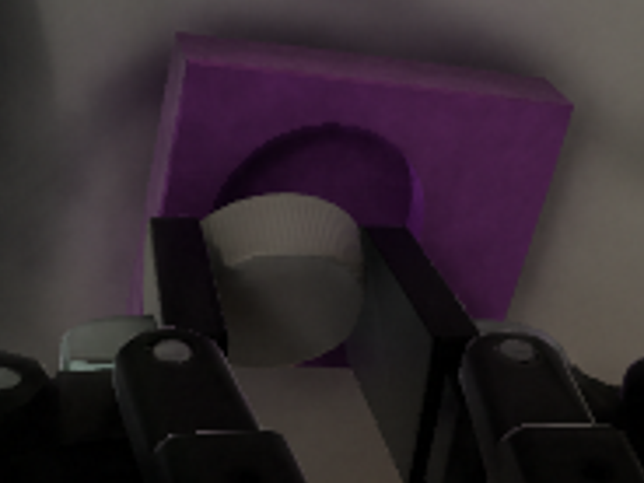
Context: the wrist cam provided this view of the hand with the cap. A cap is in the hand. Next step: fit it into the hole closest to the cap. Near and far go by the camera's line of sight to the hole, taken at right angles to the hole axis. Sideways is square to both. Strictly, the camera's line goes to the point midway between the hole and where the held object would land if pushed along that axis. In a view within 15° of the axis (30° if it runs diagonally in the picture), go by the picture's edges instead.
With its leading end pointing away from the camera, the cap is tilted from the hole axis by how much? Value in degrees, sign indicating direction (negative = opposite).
-16
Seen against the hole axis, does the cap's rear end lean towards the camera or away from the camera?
Away
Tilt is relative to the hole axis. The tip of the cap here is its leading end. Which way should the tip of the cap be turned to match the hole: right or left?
Left
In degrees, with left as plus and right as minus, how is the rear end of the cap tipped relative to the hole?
+8°
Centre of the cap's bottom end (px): (267, 261)
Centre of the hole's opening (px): (318, 227)
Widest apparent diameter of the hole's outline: 223 px
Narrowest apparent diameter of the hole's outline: 188 px
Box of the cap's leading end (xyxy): [170, 192, 362, 322]
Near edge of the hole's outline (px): (277, 136)
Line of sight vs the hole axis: 33 degrees
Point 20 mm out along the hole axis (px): (353, 297)
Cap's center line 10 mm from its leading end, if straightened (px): (281, 297)
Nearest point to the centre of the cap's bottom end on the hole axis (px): (326, 242)
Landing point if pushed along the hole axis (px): (260, 245)
